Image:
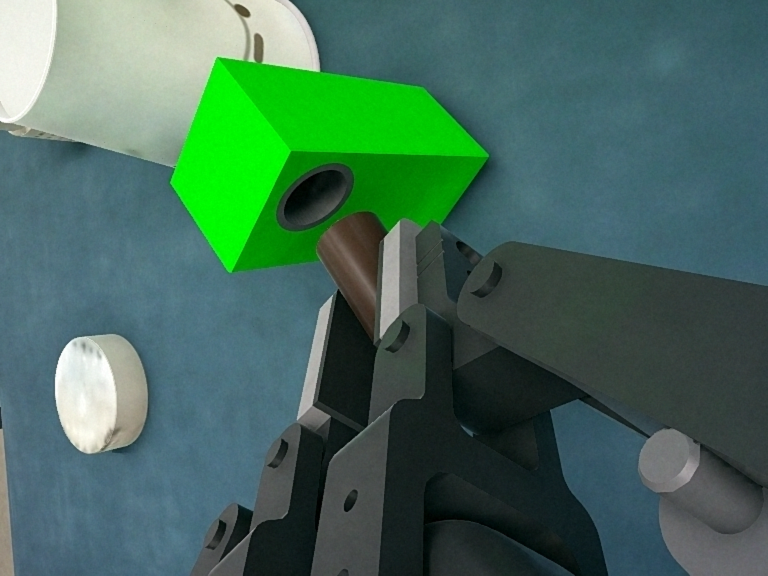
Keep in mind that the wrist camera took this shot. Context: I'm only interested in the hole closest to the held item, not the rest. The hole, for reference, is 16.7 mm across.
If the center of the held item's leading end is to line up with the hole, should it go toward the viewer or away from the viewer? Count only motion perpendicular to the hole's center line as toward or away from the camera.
Away
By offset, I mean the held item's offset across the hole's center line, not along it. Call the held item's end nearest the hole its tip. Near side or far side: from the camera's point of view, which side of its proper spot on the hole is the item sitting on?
Near side
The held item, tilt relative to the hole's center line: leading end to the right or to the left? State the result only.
Right
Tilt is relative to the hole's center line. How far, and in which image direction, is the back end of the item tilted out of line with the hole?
4° to the left
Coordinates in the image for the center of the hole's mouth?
x=316, y=198
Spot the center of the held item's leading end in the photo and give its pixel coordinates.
x=347, y=235
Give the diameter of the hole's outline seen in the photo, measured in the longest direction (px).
73 px
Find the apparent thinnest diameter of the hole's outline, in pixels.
41 px
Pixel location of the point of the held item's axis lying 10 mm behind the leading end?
x=369, y=270
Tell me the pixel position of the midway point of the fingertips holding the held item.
x=398, y=303
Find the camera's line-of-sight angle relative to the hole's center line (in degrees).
57°
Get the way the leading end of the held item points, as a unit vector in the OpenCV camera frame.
[-0.50, -0.77, 0.40]
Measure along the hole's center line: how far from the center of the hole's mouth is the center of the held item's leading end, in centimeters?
1.32 cm
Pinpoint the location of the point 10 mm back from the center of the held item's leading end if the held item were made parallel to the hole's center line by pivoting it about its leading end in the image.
x=372, y=268
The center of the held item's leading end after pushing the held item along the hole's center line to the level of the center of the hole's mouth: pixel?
x=316, y=195
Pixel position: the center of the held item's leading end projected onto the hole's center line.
x=347, y=238
